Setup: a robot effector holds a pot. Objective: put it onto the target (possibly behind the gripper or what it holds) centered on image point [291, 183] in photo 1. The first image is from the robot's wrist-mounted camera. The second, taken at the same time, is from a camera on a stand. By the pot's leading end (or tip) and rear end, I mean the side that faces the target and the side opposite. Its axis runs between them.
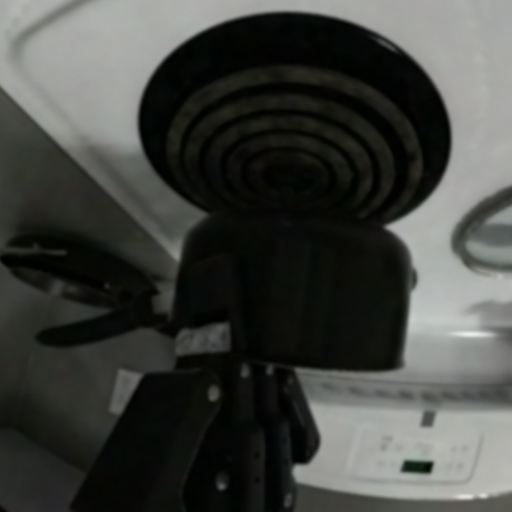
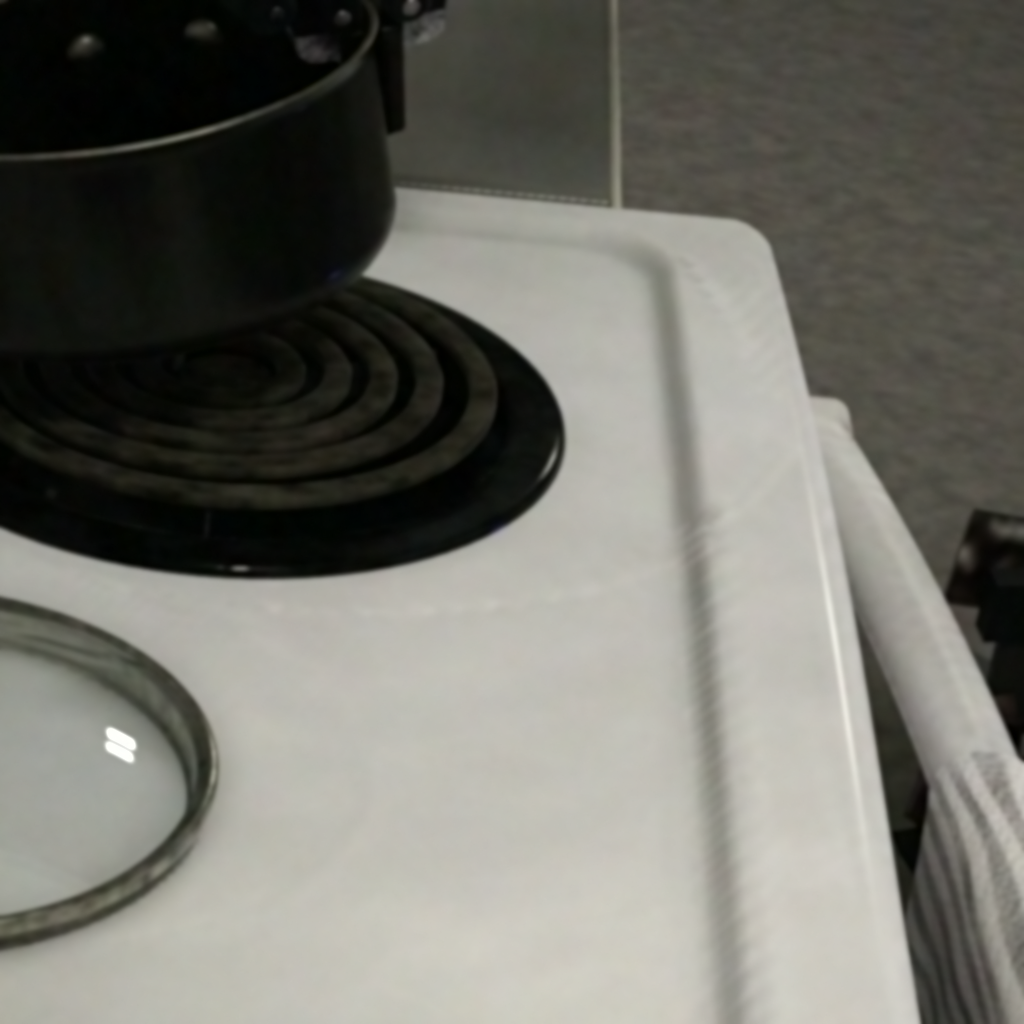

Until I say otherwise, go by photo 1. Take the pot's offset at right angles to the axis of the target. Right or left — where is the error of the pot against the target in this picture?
Right
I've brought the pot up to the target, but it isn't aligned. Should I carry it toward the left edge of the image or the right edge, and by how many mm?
The left edge, 7 mm
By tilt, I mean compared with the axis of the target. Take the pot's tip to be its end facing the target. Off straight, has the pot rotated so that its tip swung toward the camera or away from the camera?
Toward the camera
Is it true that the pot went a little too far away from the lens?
Yes
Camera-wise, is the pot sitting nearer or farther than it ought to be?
farther
